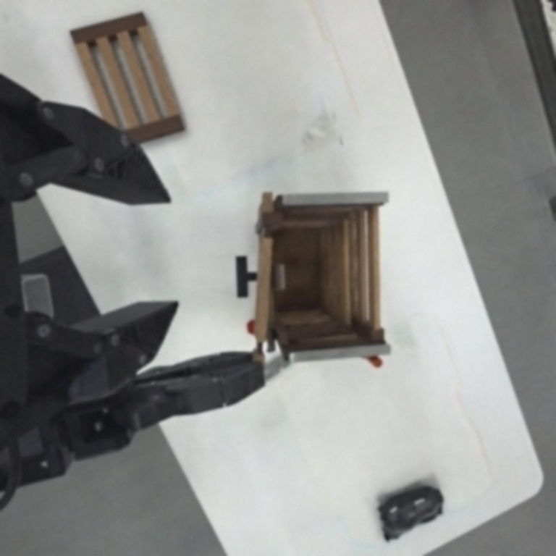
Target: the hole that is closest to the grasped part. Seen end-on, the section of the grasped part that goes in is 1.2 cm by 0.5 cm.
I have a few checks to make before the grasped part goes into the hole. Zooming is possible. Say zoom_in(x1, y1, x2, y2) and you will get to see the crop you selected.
zoom_in(210, 190, 310, 290)
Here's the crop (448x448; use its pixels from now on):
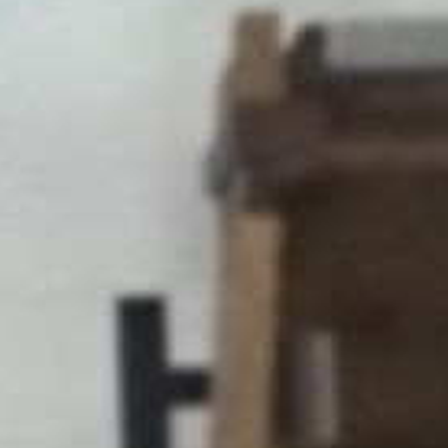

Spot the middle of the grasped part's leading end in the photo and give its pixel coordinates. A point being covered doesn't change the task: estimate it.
[252, 170]

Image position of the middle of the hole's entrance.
[262, 160]

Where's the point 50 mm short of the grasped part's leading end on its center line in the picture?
[238, 396]

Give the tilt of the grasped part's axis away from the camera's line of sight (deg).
87°

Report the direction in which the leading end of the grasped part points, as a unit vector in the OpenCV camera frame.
[0.06, -0.99, -0.10]

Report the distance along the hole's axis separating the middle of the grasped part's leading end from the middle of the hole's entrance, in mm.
2 mm

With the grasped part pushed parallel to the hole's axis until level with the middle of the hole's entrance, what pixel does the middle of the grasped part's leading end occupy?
[251, 160]

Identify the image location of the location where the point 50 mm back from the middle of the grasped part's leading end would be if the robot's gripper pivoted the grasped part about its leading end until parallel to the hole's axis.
[263, 396]

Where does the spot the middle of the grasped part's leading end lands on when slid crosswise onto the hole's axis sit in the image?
[262, 169]

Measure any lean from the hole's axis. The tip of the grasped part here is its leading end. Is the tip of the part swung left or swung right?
It's swung right.

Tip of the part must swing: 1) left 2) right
1

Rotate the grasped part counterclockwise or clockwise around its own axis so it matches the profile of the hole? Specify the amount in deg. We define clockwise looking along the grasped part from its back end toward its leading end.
Hard to tell from this view: somewhere between 10° clockwise and 18° counterclockwise. A closer look or another angle would help.

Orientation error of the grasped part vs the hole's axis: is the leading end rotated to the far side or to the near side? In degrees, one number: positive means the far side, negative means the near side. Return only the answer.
-1
